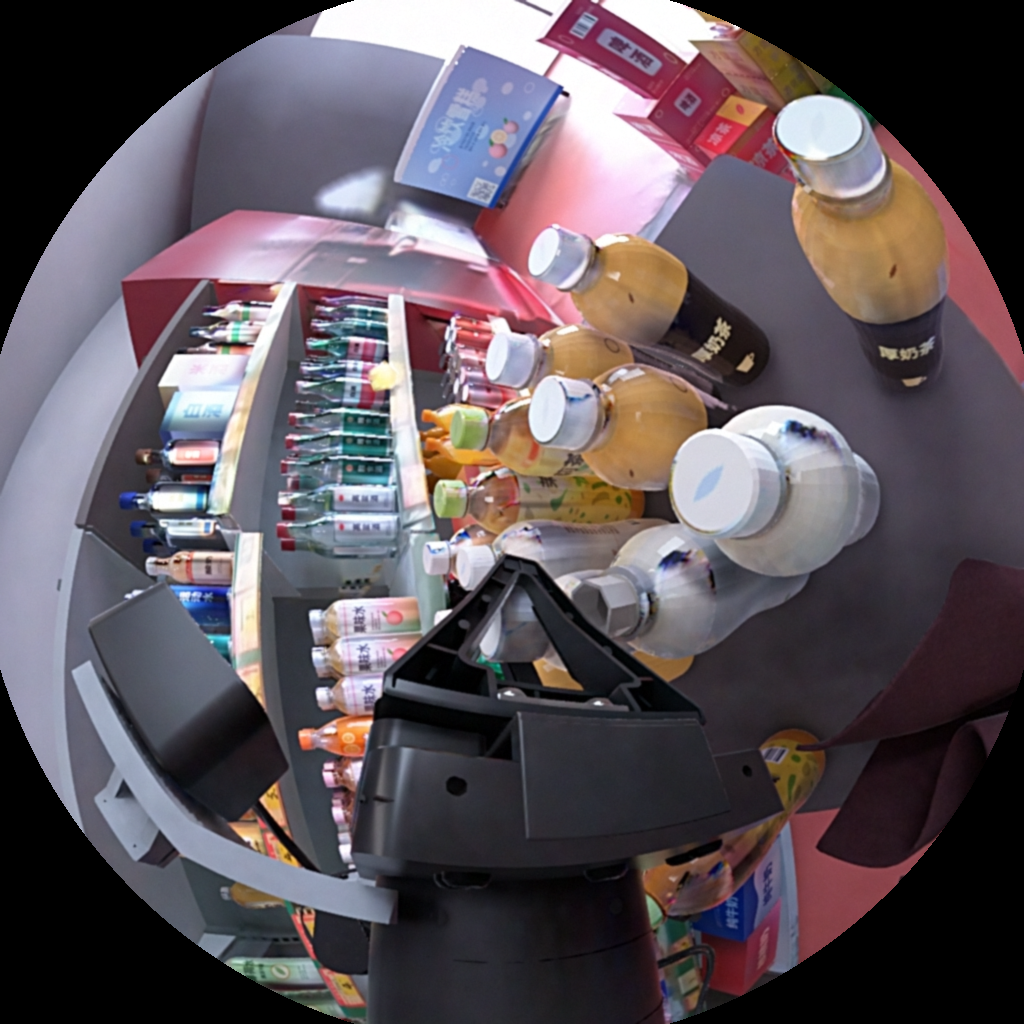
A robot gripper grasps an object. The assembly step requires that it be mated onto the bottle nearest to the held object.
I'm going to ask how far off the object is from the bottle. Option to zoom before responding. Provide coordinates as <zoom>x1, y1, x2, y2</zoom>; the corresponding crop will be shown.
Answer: <zoom>440, 540, 630, 730</zoom>
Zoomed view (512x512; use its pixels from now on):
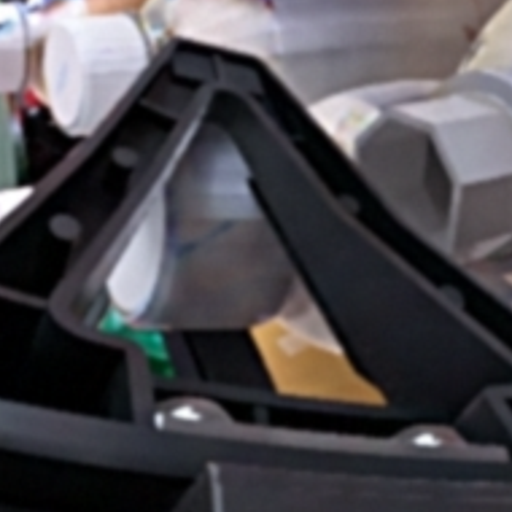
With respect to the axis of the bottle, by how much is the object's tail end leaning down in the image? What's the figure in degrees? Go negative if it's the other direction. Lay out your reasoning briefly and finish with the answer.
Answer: Leading end at [254, 215]
10 mm back along its center line: [186, 214]
If it were straight, that would be at [190, 225]
The difference has a component of 11.2 px up in the image
At about 7.45 px/mm, that's 11.2 / 7.45 = 1.5 mm
Its tail end leans asin(1.5 / 10) = 9° that way, so its leading end points down in the image
Final answer: -9
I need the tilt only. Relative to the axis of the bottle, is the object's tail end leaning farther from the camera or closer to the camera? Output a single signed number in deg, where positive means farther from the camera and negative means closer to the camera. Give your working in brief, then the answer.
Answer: If it were straight, the object would be seen about 58° from end-on
It's seen about 65° from end-on
Its tail end leans 65 - 58 = 7° farther from the camera, so its leading end points closer to the camera
Final answer: 7
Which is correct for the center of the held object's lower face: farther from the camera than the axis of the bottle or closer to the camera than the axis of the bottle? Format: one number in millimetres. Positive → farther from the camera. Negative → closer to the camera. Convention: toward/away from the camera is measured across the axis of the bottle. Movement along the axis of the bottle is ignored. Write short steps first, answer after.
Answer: Leading end at [254, 215], bottle at [400, 190]
Gap along the axis ≈ 23.2 mm
Pushed straight on, it lands at [384, 192]
Its miss has a component of 16.9 px farther from the camera
Scale that way ≈ 4.31 px/mm
Offset = 16.9 / 4.31 = 3.9 mm
Final answer: 3.9
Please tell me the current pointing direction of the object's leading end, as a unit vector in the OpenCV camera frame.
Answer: [0.93, 0.12, 0.36]
